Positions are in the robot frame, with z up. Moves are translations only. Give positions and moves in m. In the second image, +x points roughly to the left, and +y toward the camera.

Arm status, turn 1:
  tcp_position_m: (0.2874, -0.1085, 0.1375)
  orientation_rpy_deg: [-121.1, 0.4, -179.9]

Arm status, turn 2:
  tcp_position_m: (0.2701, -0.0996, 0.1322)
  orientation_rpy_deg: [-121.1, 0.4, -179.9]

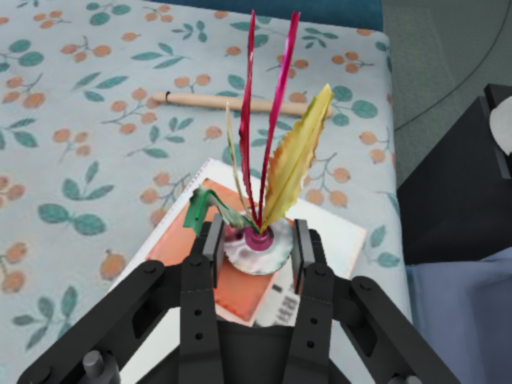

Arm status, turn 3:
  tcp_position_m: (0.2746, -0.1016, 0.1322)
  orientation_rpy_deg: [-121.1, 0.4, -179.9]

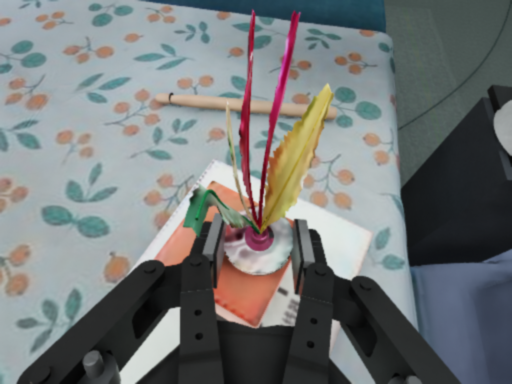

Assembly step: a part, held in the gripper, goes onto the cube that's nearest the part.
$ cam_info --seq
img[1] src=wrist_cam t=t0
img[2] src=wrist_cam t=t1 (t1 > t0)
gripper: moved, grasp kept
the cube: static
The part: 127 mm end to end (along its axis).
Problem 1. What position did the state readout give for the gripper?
(0.2746, -0.1016, 0.1322)
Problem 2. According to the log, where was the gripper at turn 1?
(0.2874, -0.1085, 0.1375)
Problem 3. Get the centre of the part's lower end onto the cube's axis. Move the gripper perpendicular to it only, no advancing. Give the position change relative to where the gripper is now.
(0.0174, -0.0003, 0.0000)
